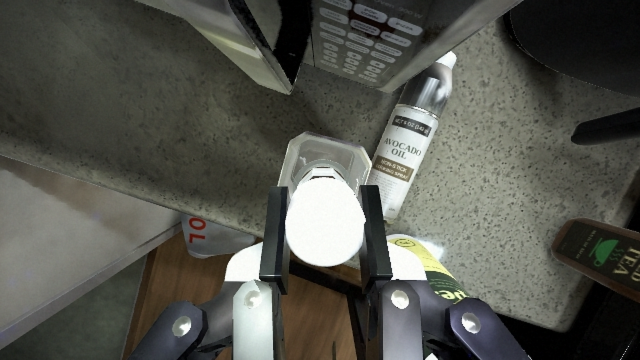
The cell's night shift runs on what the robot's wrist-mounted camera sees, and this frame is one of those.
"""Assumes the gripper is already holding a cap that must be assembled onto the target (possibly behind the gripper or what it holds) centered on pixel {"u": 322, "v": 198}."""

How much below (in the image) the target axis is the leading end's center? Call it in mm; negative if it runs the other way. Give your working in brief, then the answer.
Leading end at [323, 212], target at [322, 198]
Gap along the axis ≈ 8.7 mm
Pushed straight on, it lands at [323, 206]
Its miss has a component of 8.3 px down in the image
Scale that way ≈ 2.06 px/mm
Offset = 8.3 / 2.06 = 4.0 mm
Answer: 4.0

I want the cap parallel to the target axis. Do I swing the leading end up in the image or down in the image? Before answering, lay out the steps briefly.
Leading end at [323, 212]
20 mm back along its center line: [325, 230]
If it were straight, that would be at [324, 227]
The difference has a component of 3.4 px down in the image
At about 2.62 px/mm, that's 3.4 / 2.62 = 1.3 mm
Its tail end leans asin(1.3 / 20) = 4° that way, so its leading end points up in the image
Answer: Down
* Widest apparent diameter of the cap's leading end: 72 px
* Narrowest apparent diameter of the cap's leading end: 67 px
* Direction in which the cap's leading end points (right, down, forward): [-0.01, -0.22, 0.98]
